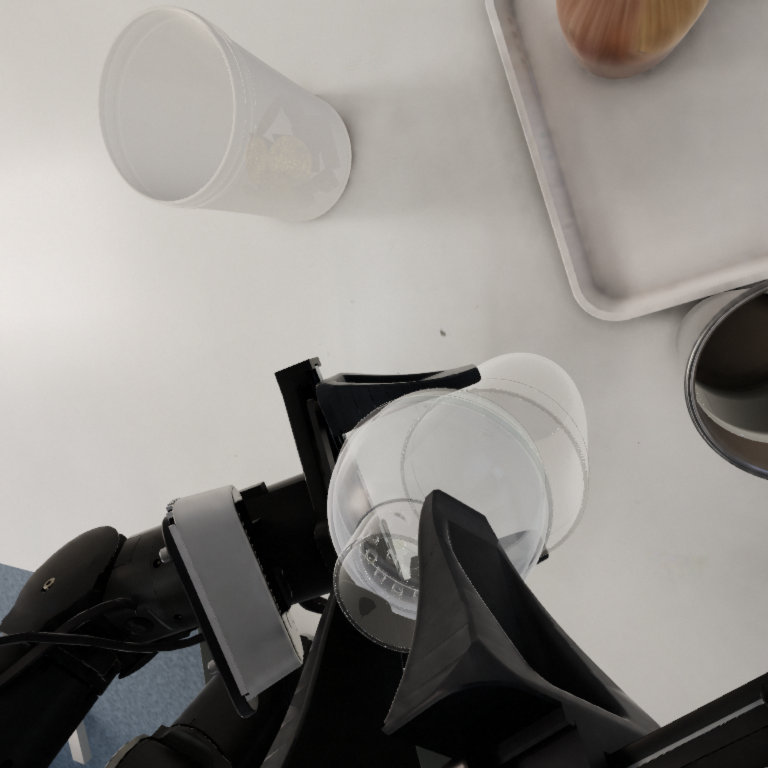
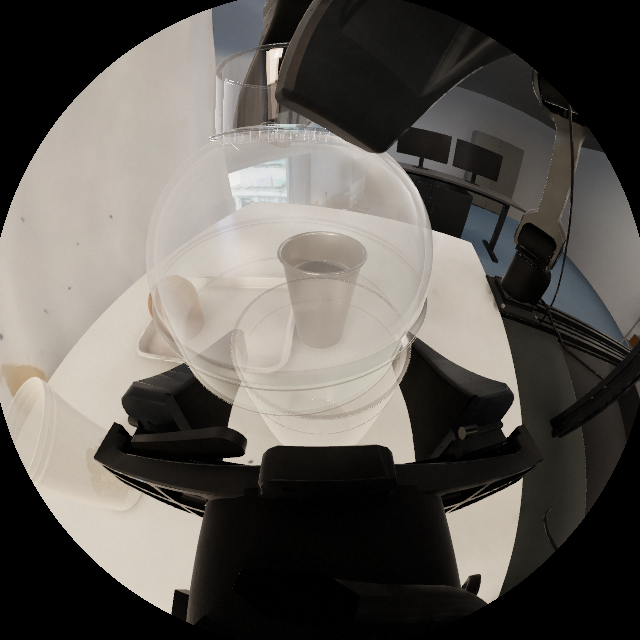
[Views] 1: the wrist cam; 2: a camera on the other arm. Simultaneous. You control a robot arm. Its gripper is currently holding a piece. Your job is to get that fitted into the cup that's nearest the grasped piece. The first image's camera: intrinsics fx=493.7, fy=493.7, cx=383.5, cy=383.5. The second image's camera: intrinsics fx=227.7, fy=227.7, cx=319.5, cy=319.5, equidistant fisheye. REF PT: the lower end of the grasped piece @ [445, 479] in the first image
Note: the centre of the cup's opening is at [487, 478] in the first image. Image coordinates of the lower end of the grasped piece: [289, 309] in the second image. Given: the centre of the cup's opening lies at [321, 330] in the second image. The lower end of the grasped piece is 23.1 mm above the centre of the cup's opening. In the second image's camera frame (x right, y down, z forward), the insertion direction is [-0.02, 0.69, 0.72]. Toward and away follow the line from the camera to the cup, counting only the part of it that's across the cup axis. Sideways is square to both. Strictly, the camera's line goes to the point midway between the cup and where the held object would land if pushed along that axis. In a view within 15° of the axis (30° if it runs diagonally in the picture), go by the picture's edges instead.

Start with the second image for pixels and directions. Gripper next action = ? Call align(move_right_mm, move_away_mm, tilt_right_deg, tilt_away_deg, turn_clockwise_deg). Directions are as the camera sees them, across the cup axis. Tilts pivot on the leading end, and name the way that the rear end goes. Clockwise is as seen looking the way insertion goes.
align(12.7, 9.5, -4, -3, 0)
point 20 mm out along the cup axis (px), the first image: [479, 497]
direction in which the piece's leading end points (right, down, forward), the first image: [0.30, -0.26, 0.92]
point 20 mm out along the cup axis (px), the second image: [322, 298]
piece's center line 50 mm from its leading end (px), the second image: [292, 162]
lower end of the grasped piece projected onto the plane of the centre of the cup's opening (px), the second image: [294, 347]
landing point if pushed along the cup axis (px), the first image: [458, 460]
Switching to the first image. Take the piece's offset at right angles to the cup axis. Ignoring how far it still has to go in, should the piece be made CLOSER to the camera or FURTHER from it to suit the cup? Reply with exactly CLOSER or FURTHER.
FURTHER
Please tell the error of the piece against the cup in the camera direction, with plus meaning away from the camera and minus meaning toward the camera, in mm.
-1 mm
